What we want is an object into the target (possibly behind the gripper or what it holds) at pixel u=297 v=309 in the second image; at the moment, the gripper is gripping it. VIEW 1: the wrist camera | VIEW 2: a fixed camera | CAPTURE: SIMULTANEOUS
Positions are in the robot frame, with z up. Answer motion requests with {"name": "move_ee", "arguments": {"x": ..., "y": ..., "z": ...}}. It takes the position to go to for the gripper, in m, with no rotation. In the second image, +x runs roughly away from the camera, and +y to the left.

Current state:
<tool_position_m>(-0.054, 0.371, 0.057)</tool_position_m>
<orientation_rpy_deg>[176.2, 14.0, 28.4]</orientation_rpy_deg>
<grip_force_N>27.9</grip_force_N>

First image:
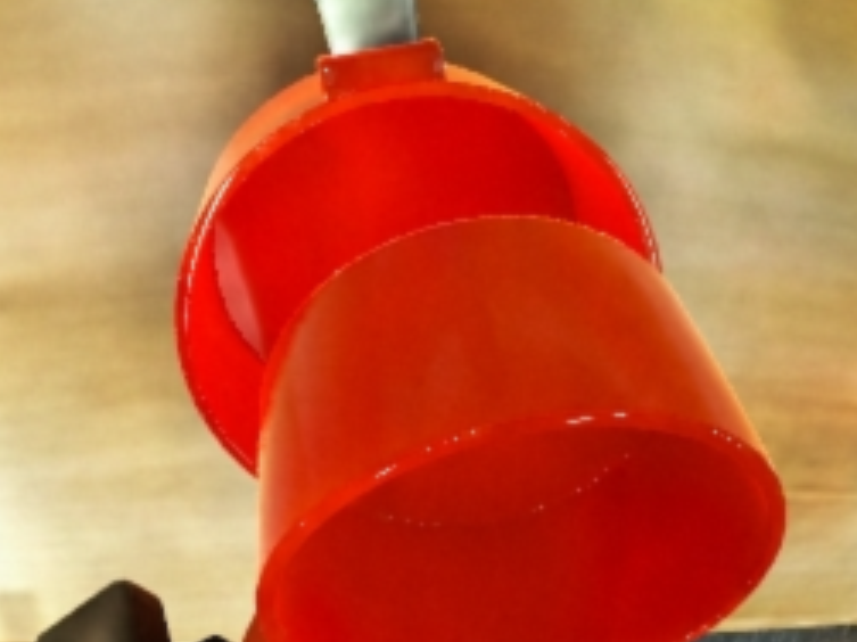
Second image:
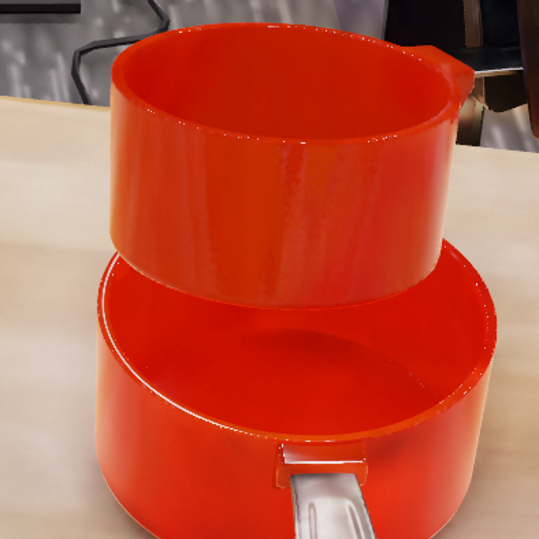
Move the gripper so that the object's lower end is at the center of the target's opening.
{"name": "move_ee", "arguments": {"x": -0.058, "y": 0.366, "z": 0.046}}
